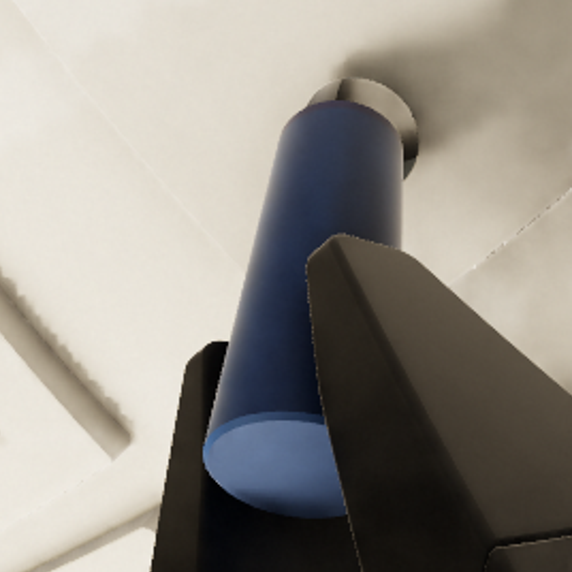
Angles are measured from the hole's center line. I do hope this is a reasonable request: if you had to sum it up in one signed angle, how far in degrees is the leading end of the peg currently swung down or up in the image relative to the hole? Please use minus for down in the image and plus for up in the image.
+14°

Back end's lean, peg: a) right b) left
a

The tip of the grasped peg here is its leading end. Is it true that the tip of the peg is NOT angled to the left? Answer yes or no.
no
